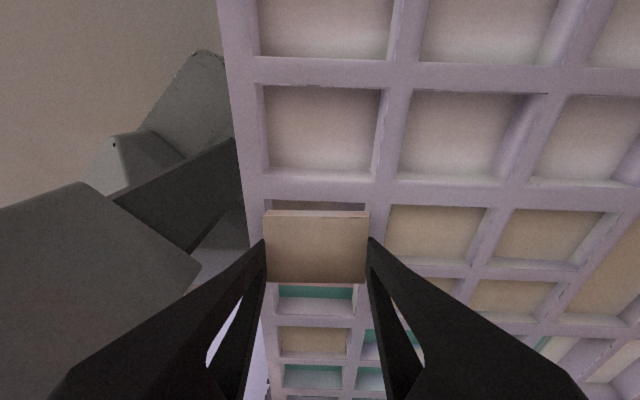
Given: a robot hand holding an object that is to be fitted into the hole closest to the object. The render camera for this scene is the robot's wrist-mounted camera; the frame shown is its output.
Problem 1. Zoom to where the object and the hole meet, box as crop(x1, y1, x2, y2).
crop(250, 150, 440, 340)
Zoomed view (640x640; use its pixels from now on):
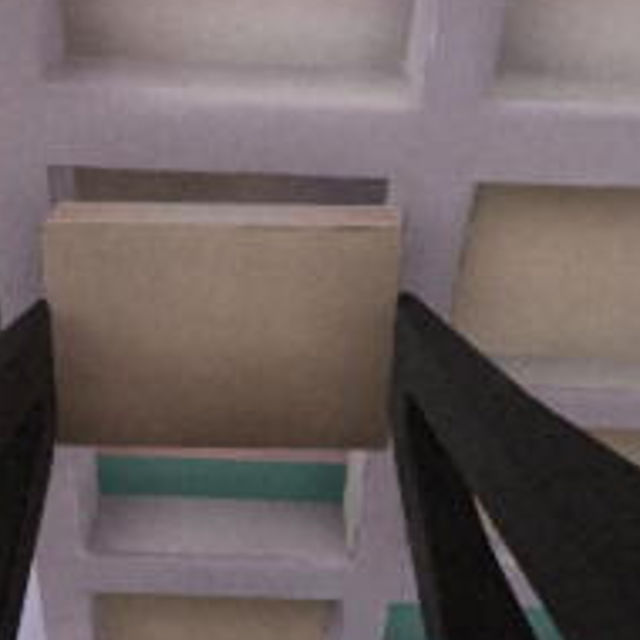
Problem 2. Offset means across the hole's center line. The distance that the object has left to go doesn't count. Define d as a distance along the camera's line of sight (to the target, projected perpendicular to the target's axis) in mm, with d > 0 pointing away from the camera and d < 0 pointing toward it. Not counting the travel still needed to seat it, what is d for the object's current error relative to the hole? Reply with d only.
2.5
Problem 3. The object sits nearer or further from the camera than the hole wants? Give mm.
Further, 2.5 mm.
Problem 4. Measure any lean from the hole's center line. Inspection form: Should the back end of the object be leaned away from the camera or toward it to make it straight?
The back end should be leaned 11° away from the camera.
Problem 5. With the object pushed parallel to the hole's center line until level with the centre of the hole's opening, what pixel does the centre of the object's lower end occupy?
(225, 293)
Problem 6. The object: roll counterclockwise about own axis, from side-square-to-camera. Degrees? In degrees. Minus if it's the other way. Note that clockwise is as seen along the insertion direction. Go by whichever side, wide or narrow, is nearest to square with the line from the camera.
3
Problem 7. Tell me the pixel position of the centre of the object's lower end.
(224, 312)
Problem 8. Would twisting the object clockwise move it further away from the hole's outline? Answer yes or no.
No
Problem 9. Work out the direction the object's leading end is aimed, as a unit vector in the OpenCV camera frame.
[0.01, -0.26, 0.97]
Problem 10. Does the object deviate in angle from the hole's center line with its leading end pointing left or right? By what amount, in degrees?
0°
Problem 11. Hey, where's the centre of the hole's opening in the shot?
(226, 281)
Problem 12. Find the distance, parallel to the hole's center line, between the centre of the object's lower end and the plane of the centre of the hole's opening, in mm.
5.0 mm
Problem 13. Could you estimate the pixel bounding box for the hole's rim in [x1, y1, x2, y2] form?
[48, 166, 411, 381]
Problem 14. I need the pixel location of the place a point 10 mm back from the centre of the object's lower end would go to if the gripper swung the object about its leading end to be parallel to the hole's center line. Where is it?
(221, 353)
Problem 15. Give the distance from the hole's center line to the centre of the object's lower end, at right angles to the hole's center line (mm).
2.5
